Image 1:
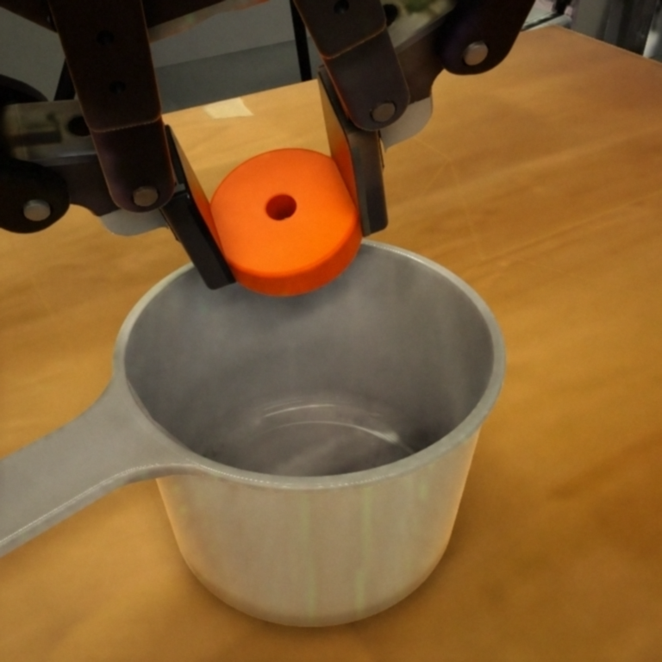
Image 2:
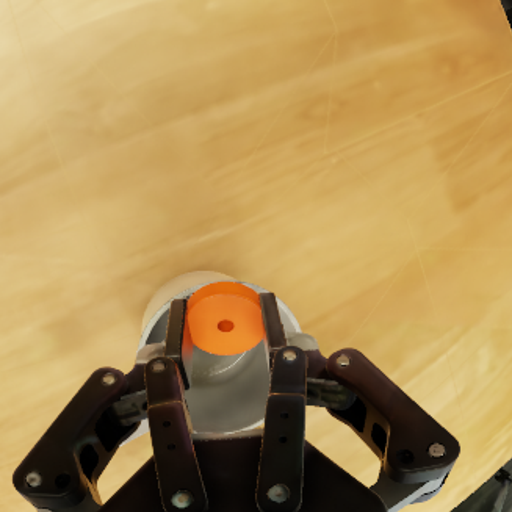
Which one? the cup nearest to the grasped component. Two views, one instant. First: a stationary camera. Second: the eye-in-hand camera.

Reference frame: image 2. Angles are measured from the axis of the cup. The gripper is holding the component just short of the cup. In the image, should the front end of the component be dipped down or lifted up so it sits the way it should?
down
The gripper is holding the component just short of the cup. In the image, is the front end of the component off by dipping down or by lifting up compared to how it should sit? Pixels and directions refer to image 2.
up
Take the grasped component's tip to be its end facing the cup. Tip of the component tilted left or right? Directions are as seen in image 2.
Right
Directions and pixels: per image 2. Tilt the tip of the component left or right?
Left
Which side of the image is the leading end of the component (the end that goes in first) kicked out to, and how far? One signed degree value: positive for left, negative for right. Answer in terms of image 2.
-12°
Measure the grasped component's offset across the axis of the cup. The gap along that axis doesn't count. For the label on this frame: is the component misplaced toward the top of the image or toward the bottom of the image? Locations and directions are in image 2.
Top
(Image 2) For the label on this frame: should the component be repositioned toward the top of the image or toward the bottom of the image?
Bottom
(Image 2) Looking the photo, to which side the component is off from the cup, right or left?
Left
